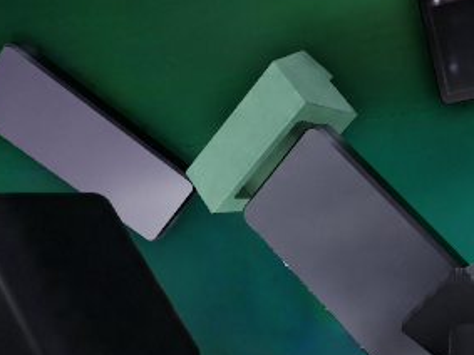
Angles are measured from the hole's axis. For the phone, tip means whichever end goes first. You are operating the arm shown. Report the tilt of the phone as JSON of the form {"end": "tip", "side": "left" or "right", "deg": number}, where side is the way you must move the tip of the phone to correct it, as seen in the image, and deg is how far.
{"end": "tip", "side": "right", "deg": 7.1}

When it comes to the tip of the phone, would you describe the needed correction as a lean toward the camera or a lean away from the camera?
Away

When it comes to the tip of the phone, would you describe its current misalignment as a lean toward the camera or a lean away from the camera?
Toward

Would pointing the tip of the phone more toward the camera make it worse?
Yes

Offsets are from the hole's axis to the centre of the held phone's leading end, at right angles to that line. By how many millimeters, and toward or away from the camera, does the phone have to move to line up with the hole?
30.5 mm away from the camera.
